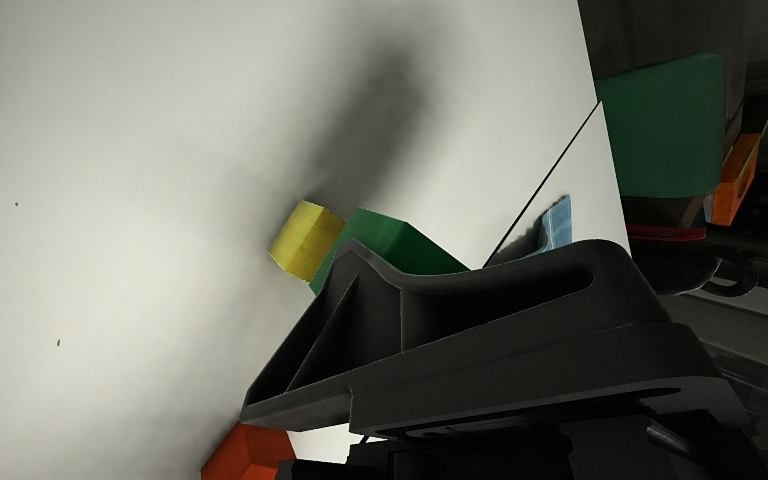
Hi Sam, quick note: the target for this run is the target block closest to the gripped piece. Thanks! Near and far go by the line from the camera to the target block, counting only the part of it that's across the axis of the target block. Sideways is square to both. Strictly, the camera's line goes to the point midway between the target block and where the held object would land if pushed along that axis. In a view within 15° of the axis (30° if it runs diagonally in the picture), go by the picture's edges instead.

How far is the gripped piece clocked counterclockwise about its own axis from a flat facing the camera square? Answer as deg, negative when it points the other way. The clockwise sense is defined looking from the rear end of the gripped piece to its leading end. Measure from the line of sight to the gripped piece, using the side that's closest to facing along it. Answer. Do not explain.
4

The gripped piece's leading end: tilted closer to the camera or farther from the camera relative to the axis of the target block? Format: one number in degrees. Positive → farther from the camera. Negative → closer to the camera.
4

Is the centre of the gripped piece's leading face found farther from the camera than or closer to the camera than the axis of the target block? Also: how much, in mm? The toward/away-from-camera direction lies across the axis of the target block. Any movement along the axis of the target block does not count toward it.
closer, 5 mm

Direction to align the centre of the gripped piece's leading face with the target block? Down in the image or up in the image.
down

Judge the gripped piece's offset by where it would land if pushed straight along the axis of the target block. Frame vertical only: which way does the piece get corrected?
Toward the bottom
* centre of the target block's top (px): (333, 255)
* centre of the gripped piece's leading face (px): (367, 265)
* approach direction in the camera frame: [-0.55, -0.22, 0.81]
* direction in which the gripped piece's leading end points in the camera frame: [-0.47, -0.22, 0.85]
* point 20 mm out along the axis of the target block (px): (345, 263)
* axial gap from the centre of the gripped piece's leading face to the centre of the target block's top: 49 mm
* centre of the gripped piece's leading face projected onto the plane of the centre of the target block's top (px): (332, 245)
